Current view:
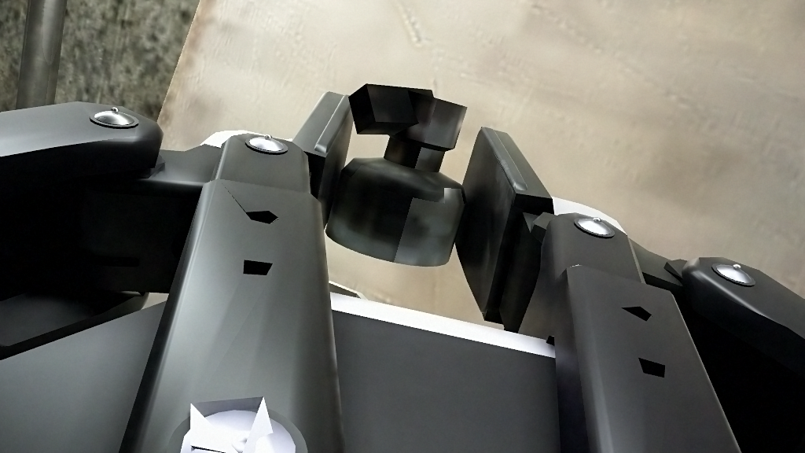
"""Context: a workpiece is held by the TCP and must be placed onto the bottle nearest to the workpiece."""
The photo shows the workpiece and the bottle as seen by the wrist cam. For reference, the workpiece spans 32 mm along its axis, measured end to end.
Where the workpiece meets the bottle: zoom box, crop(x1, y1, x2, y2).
crop(230, 50, 600, 420)
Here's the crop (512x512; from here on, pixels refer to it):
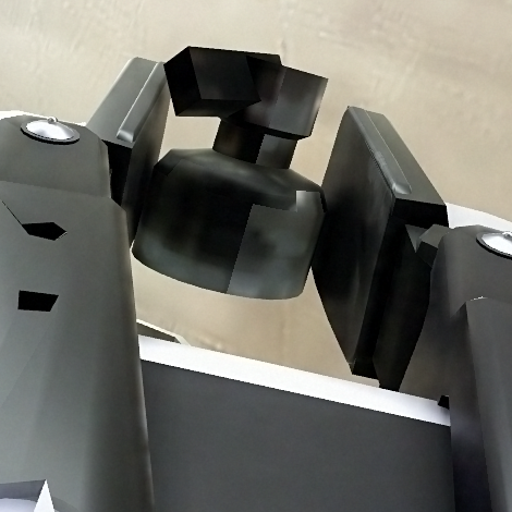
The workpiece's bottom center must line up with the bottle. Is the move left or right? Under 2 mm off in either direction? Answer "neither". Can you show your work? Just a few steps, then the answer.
Bottom at (217, 272), bottle at (134, 340)
Gap along the axis ≈ 13.0 mm
Pushed straight on, it lands at (193, 356)
Its miss has a component of 60.8 px right
Scale that way ≈ 6.89 px/mm
Offset = 60.8 / 6.89 = 8.8 mm
=> left
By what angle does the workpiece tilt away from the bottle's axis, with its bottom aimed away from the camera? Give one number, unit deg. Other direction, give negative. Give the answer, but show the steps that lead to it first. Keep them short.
If it were straight, the workpiece would be seen about 76° from end-on
It's seen about 78° from end-on
Its upper end leans 78 - 76 = 2° away from the camera, so its bottom points towards the camera
=> -2
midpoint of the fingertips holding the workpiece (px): (242, 165)
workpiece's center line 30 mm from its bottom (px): (278, 66)
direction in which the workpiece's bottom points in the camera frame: [-0.28, 0.94, 0.18]
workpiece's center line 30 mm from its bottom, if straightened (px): (277, 66)
